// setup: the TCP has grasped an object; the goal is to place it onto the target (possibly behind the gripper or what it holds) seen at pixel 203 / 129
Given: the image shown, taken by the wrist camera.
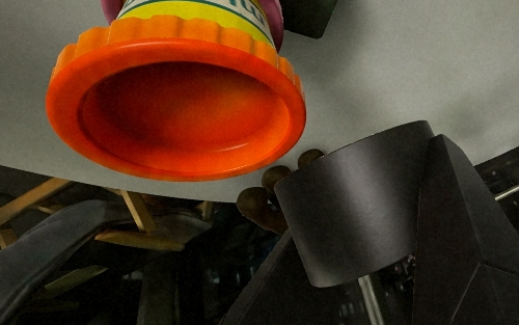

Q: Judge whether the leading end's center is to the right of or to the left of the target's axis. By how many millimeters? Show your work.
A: Leading end at (354, 154), target at (203, 129)
Gap along the axis ≈ 12.4 mm
Pushed straight on, it lands at (343, 122)
Its miss has a component of 137.5 px to the right
Scale that way ≈ 3.85 px/mm
Offset = 137.5 / 3.85 = 35.7 mm
Answer: right, 35.7 mm
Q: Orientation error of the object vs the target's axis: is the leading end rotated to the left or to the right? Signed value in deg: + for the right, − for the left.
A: -11
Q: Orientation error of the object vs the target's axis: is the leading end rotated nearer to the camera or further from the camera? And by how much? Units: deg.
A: nearer, 23°
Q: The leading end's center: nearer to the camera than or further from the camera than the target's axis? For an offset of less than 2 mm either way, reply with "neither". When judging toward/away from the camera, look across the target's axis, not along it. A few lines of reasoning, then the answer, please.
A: Leading end at (354, 154), target at (203, 129)
Gap along the axis ≈ 12.4 mm
Pushed straight on, it lands at (343, 122)
Its miss has a component of 12.1 px further from the camera
Scale that way ≈ 2.33 px/mm
Offset = 12.1 / 2.33 = 5.2 mm
Answer: further
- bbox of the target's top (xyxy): [44, 43, 306, 183]
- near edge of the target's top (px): (158, 42)
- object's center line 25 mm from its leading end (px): (390, 236)
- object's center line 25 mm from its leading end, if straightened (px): (383, 238)
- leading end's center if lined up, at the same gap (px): (202, 171)
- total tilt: 25°
